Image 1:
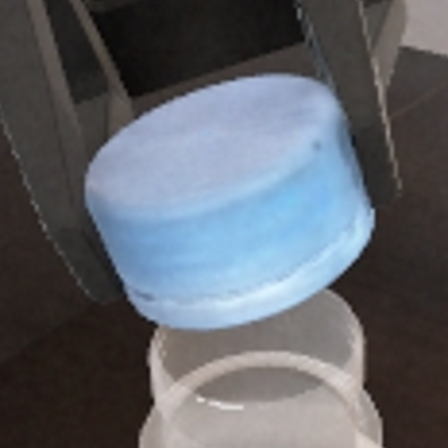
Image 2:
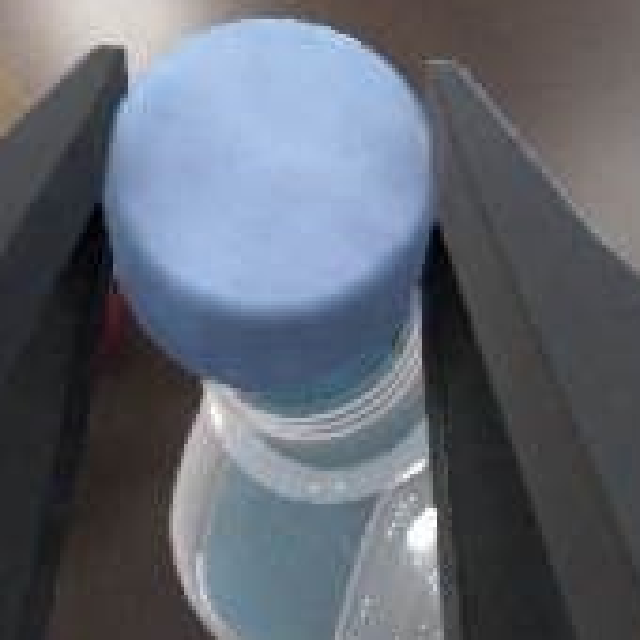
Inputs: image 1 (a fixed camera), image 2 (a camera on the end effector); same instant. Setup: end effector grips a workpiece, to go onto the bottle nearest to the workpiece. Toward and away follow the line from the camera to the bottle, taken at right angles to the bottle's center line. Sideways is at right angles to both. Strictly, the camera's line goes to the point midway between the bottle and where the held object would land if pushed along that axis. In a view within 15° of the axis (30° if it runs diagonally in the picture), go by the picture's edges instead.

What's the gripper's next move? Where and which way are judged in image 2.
Tilt the workpiece's back end 13° left and 9° to the far side, pivoting on its bottom. Move the workpiece 0.6 mm to the far side. Then slide it straight on.
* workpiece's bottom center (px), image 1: (252, 244)
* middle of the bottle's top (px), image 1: (257, 335)
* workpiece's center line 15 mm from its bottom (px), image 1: (211, 137)
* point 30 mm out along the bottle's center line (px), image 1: (248, 119)
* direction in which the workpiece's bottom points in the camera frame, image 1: [0.26, 0.86, 0.43]
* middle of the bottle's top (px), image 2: (300, 284)
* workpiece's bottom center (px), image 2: (269, 230)
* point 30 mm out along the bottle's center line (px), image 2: (220, 134)
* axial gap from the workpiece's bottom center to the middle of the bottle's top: 13.2 mm
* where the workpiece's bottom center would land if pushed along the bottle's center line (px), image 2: (301, 290)
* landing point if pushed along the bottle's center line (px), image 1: (256, 332)
